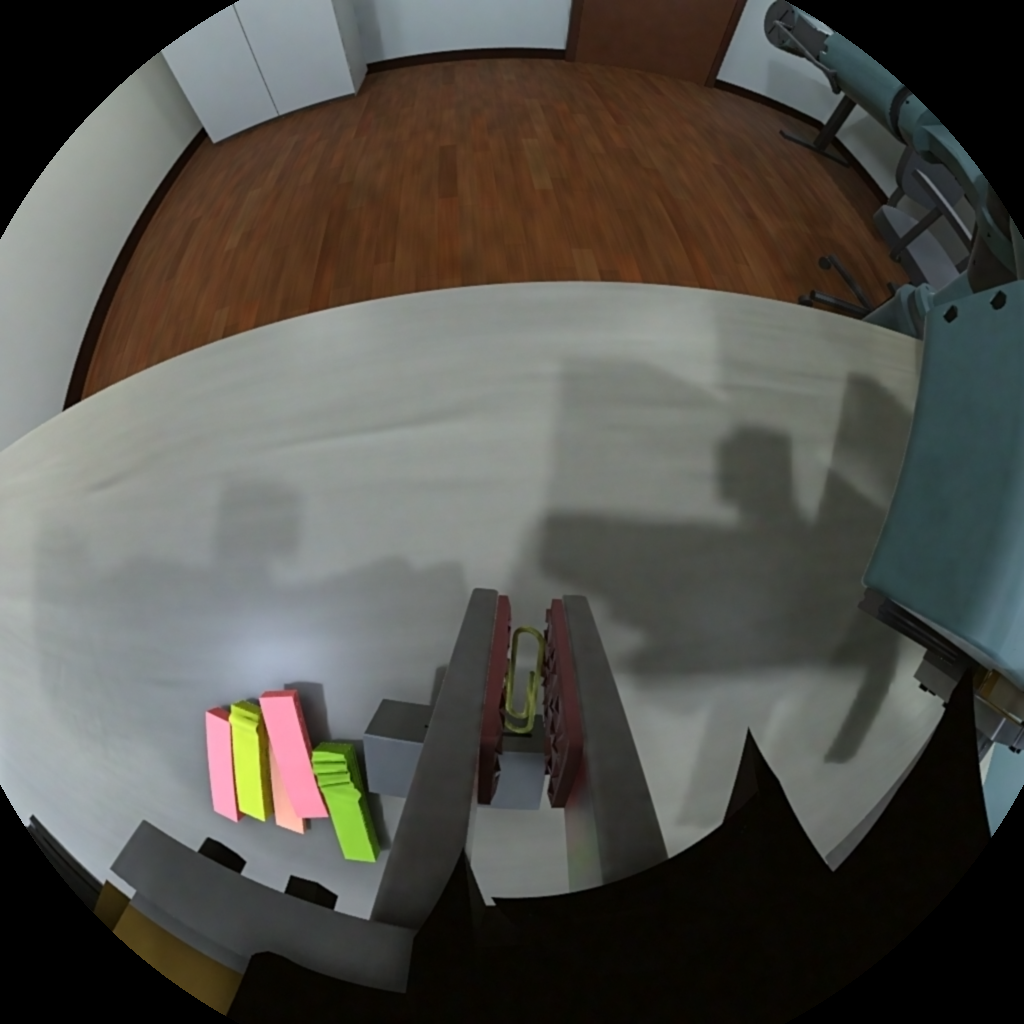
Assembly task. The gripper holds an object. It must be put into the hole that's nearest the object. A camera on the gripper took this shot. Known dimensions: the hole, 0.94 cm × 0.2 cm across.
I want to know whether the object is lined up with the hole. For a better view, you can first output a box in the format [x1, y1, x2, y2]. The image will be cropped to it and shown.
[420, 590, 580, 750]
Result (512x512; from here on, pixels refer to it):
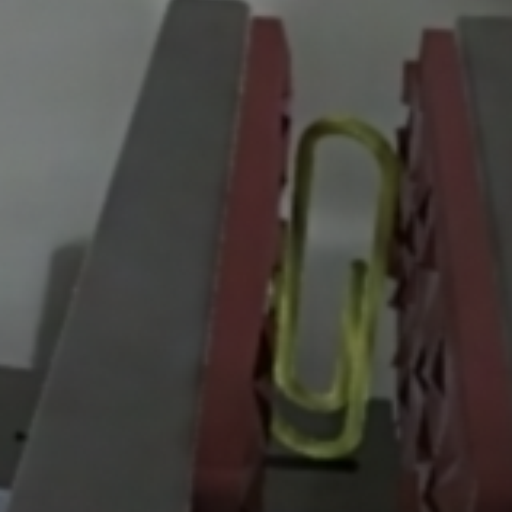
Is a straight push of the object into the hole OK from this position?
Not yet. Swing the object's tail end 14° farther from the camera, pivoting on its leading end. Roll it 26° counterclockwise, as seen from its tail end. Move the object 1.8 mm farther from the camera. Then guide it straight in.
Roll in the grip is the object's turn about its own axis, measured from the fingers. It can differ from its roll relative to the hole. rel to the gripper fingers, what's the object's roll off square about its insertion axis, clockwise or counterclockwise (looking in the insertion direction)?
clockwise
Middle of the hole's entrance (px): (301, 463)
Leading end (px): (304, 450)
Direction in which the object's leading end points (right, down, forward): [-0.07, 0.94, 0.32]
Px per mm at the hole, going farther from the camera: 7.0
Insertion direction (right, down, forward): [-0.08, 0.99, 0.08]
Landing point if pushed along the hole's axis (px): (301, 476)
